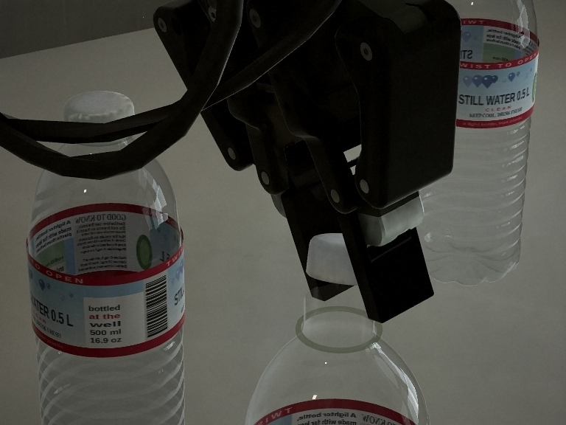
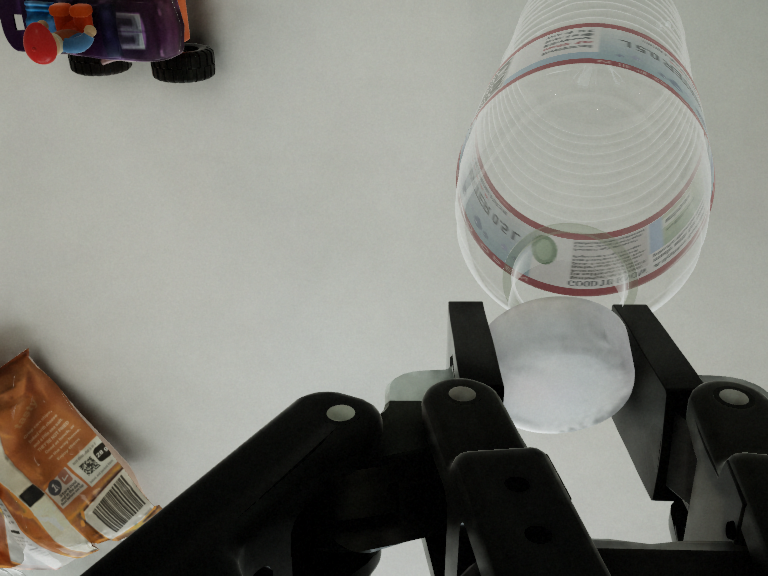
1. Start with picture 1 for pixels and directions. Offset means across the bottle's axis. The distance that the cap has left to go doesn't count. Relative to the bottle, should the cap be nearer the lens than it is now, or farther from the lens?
Nearer
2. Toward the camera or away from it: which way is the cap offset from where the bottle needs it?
Away
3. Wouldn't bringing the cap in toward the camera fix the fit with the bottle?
Yes
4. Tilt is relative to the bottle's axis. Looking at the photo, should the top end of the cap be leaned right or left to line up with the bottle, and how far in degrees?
Left, 3.3°
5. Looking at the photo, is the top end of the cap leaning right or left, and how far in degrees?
Right, 3.3°
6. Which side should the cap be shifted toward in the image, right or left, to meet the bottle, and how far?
Left, 3 mm
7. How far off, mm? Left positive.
-3 mm
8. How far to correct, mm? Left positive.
3 mm
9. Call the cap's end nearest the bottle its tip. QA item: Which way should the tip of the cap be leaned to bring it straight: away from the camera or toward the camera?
The tip should be leaned 19.0° away from the camera.
